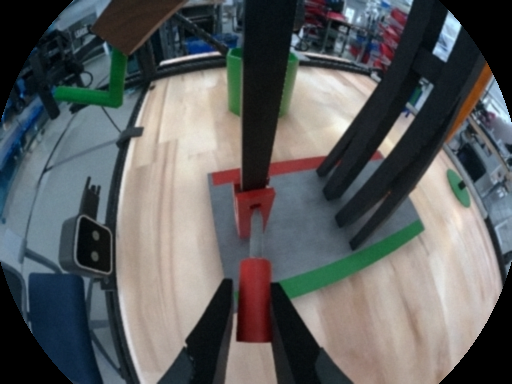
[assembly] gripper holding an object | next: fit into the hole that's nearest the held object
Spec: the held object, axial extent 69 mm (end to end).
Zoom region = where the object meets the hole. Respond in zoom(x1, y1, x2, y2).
zoom(210, 170, 310, 270)
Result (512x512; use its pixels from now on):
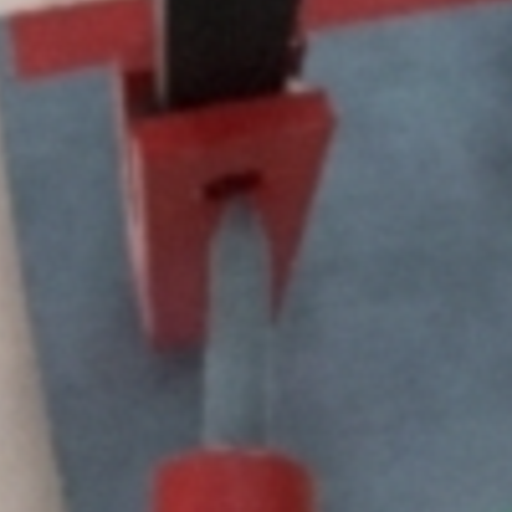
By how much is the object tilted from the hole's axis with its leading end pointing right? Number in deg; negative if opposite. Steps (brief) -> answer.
Leading end at (241, 201)
30 mm back along its center line: (236, 450)
If it were straight, that would be at (317, 462)
The difference has a component of 71.7 px left
At about 10.49 px/mm, that's 71.7 / 10.49 = 6.8 mm
Its rear end leans asin(6.8 / 30) = 13° that way, so its leading end points right
Final answer: 13
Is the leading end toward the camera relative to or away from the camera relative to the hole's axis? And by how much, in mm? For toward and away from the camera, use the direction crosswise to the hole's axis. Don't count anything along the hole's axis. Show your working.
Leading end at (241, 201), hole at (234, 191)
Gap along the axis ≈ 3.9 mm
Pushed straight in, it lands at (232, 170)
Its miss has a component of 20.5 px toward the camera
Scale that way ≈ 3.8 px/mm
Offset = 20.5 / 3.8 = 5.4 mm
Final answer: 5.4 mm toward
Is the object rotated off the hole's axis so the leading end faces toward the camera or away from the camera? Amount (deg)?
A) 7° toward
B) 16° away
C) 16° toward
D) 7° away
B
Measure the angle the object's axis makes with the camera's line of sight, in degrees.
50
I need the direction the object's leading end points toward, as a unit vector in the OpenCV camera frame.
[0.02, -0.70, 0.71]
